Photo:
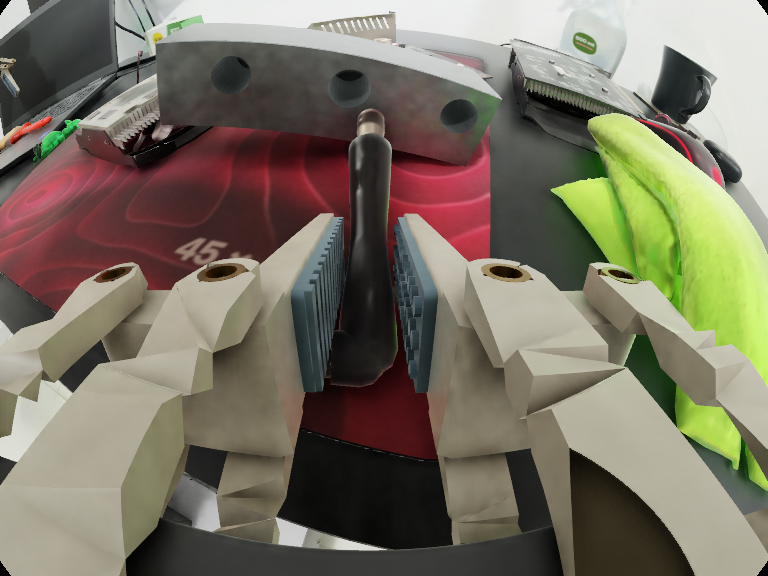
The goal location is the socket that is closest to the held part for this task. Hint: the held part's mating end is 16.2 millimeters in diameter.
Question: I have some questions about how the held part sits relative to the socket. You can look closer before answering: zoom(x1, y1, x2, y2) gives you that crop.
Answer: zoom(290, 40, 470, 220)
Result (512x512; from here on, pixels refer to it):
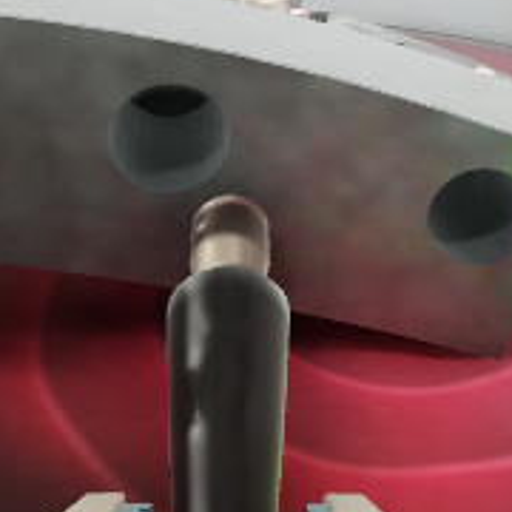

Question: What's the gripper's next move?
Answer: Tilt the held part's rear end 5° right and 8° towards the camera, pivoting on its leading end. Shift the held part 8 mm left and 13 mm towards the camera. Then push it straight in.
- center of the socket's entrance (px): [168, 139]
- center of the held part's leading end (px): [230, 219]
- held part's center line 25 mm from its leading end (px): [226, 320]
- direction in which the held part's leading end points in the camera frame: [0.00, -0.89, 0.45]
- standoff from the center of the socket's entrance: 3 mm
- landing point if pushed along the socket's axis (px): [229, 212]
